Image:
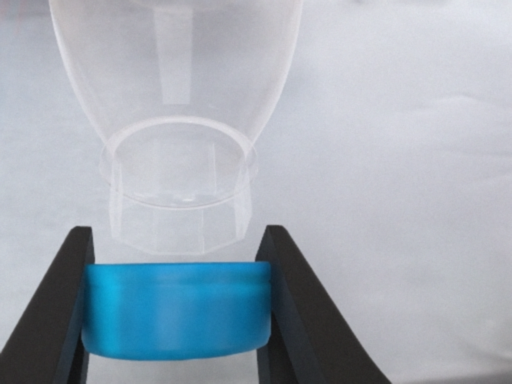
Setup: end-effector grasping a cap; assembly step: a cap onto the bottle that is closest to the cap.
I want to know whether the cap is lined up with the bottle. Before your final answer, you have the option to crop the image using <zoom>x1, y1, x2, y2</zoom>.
<zoom>40, 90, 320, 370</zoom>
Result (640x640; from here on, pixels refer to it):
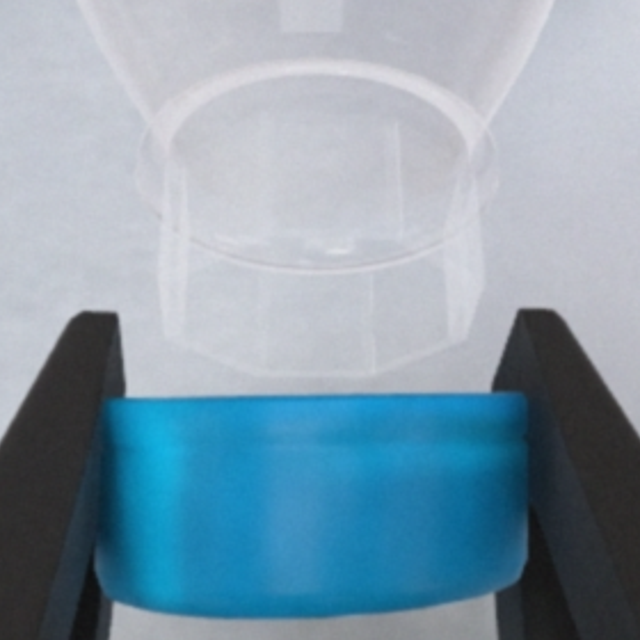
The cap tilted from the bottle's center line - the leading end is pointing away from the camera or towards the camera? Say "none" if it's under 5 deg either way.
Towards
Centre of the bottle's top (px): (322, 310)
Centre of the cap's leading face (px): (318, 395)
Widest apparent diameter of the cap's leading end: 428 px
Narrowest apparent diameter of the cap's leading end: 2 px
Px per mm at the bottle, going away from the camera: 5.8
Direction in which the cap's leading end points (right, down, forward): [-0.02, -0.99, 0.14]
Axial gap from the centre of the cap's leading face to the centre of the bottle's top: 7.5 mm
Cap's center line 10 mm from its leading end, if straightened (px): (318, 520)
